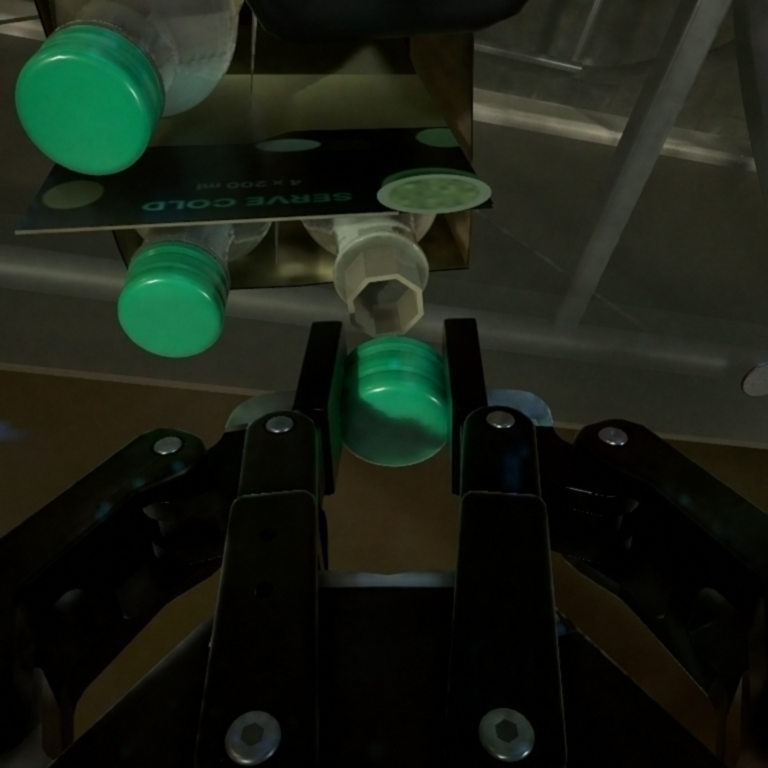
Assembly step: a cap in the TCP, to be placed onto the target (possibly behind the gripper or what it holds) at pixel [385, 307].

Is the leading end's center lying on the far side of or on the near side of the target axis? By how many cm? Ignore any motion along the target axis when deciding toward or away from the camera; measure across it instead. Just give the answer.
far side, 0.29 cm
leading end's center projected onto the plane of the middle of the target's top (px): (384, 316)
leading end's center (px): (394, 379)
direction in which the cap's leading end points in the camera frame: [0.01, -0.66, 0.75]
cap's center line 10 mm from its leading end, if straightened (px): (398, 408)
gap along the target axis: 2.46 cm
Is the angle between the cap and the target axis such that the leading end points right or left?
right
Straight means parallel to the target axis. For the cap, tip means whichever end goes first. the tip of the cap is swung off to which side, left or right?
right
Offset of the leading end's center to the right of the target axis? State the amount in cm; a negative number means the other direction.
-0.07
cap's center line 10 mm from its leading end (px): (393, 408)
